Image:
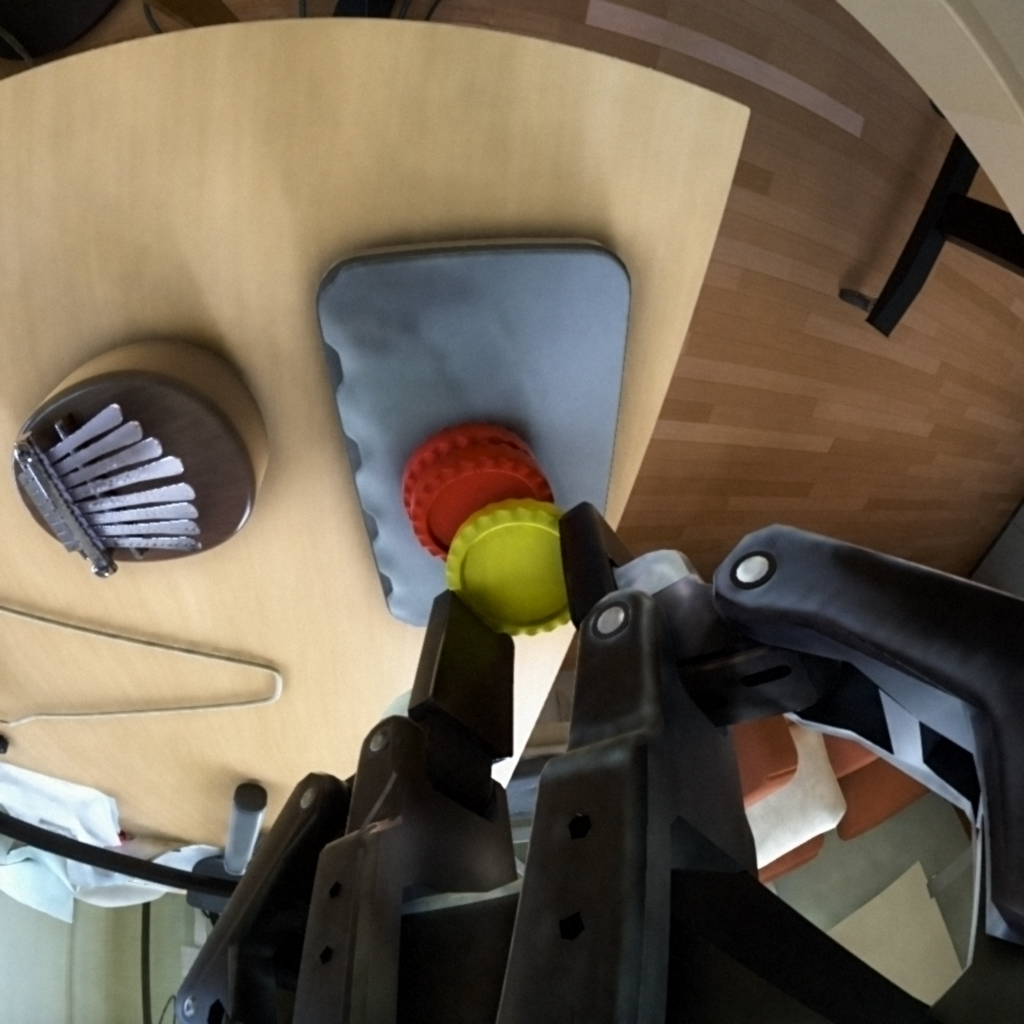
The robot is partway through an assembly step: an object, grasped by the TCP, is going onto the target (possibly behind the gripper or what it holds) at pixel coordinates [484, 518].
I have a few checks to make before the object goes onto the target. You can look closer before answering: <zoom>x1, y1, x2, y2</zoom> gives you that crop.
<zoom>310, 310, 660, 660</zoom>
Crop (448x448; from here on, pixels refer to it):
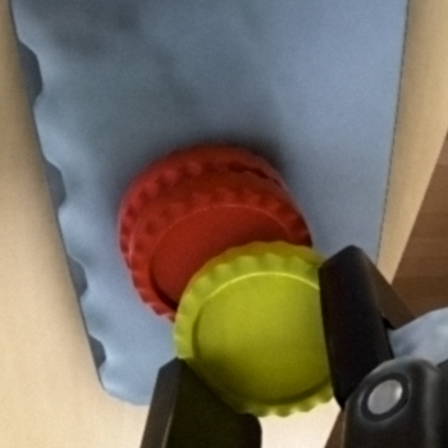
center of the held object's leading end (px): (270, 324)
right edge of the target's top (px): (313, 244)
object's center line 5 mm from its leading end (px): (270, 340)
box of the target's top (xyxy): [129, 190, 313, 331]
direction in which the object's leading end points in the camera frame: [0.04, -0.42, 0.90]
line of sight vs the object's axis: 30.9°
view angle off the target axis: 42.1°
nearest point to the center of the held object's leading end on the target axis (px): (230, 299)
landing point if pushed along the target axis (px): (261, 292)
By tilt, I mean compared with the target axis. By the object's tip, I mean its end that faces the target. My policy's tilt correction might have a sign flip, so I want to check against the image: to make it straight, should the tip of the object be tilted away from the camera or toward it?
The tip should be tilted toward the camera.
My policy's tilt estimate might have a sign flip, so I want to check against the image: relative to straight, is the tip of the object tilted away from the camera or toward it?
The tip is tilted away from the camera.
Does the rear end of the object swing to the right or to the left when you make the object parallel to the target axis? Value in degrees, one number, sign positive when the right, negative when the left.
9.8
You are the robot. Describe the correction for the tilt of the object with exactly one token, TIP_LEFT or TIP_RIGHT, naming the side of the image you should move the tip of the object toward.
TIP_LEFT
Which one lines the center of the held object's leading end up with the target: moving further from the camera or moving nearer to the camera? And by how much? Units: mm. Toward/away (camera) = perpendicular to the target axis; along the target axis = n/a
8.2 mm nearer
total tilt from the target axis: 20.5°
